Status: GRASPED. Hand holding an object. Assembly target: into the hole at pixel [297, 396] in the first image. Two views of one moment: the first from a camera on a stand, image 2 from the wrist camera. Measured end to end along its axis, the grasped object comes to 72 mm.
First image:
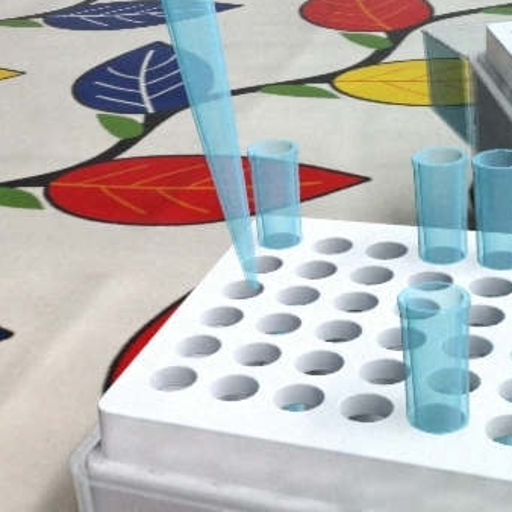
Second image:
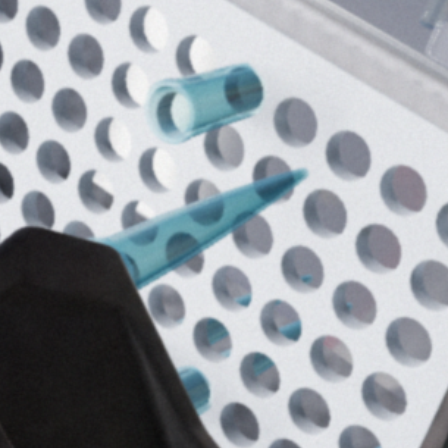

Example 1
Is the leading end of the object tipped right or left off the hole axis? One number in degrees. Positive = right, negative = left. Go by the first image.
7
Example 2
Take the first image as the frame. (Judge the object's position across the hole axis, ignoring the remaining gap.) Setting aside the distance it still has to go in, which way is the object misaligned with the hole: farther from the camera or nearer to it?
Nearer
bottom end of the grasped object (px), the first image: (253, 286)
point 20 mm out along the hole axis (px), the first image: (288, 278)
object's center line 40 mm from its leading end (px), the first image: (192, 22)
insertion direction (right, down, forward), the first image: [0.12, 0.92, 0.36]
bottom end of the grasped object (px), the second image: (304, 172)
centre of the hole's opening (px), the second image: (348, 156)
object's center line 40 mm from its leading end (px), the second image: (156, 246)
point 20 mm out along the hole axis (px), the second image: (274, 183)
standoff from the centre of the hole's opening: 20.3 mm
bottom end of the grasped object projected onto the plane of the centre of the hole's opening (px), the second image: (378, 146)
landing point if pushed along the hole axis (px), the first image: (264, 407)
